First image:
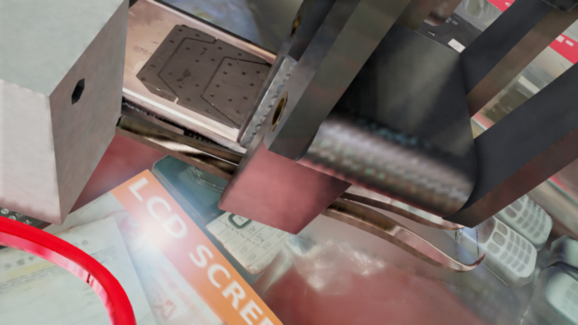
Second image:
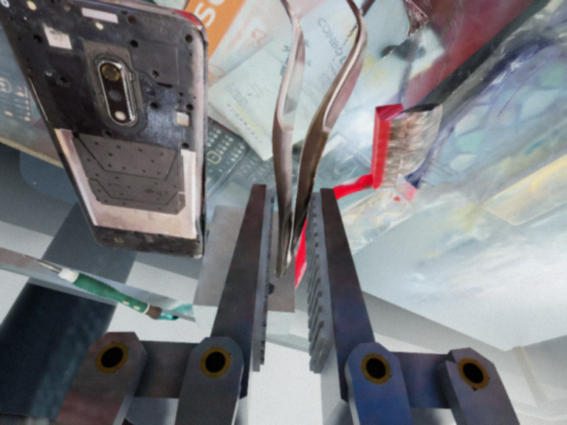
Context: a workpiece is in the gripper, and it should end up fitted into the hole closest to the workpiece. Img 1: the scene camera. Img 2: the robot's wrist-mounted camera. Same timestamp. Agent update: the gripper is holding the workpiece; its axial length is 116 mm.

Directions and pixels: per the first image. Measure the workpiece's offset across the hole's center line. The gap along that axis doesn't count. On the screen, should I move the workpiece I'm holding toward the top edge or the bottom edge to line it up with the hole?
top
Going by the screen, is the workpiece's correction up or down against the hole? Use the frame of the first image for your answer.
The correction is up on the screen.
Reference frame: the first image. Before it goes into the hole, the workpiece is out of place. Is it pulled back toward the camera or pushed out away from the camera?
Pulled back
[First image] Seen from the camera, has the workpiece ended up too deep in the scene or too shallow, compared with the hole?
Too shallow
